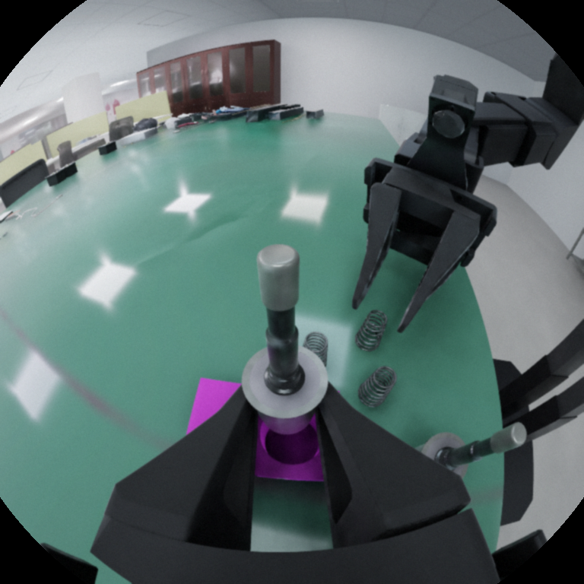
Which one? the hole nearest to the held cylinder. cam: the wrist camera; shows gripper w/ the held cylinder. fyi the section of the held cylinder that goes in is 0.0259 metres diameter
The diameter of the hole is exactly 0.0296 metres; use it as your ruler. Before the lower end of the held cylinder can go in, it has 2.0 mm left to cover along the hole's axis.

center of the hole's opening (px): (292, 433)
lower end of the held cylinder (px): (286, 410)
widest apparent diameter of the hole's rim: 65 px
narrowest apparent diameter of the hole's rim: 60 px
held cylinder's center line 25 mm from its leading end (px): (285, 387)
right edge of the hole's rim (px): (325, 432)
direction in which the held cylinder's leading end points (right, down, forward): [0.01, 0.75, 0.67]
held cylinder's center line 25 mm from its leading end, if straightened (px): (286, 392)
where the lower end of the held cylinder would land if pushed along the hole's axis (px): (286, 411)
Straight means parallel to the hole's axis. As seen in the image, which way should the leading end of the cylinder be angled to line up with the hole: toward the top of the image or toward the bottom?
top
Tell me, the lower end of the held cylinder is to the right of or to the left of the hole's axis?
left
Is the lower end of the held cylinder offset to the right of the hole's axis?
no
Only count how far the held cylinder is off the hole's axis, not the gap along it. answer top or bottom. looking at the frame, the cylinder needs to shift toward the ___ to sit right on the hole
bottom
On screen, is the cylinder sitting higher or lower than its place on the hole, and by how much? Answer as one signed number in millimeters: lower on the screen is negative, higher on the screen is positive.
+11.0 mm
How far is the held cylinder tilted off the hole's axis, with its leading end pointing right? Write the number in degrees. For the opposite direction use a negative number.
1
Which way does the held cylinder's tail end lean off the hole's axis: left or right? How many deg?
1° left
